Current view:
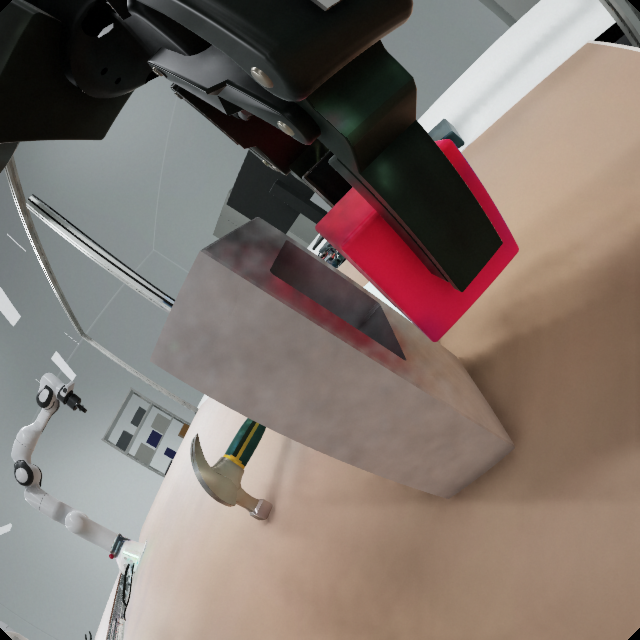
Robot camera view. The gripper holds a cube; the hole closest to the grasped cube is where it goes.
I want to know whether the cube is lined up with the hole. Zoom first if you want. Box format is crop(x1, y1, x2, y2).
crop(180, 230, 490, 540)
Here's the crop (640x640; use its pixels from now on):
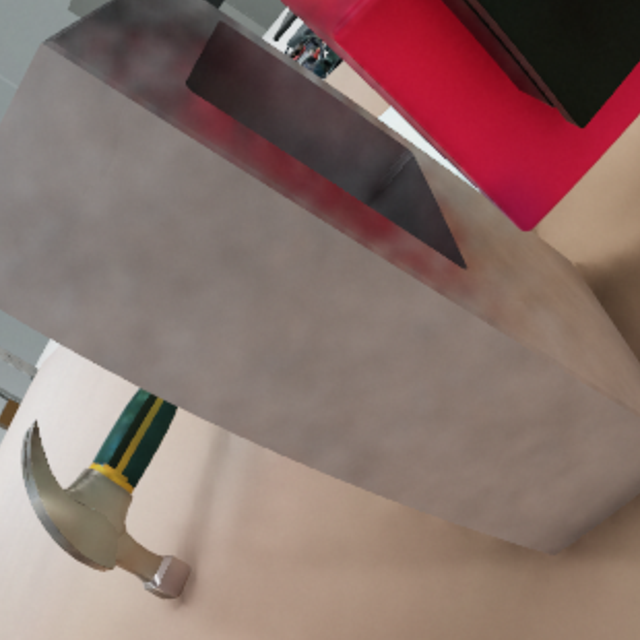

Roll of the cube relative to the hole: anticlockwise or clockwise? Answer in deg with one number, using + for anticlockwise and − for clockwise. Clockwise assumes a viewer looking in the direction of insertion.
7

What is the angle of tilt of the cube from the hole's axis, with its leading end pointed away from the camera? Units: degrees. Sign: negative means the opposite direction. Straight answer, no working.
-10

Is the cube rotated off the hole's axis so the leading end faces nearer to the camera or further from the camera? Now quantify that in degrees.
Nearer, 10°

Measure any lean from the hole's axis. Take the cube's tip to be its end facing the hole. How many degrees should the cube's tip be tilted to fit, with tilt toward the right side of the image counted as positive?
6°

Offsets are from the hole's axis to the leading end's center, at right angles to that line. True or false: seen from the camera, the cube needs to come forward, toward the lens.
True

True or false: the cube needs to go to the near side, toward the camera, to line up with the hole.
True
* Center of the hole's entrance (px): x=328, y=126
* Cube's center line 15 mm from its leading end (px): x=447, y=46
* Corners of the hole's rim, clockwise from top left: x=219, y=19, x=412, y=151, x=470, y=273, x=183, y=86
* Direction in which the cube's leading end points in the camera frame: [-0.68, 0.71, 0.18]
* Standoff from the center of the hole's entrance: 10 mm
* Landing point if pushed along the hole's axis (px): x=358, y=146
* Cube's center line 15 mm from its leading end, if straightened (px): x=442, y=40
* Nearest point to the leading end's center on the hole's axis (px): x=362, y=82
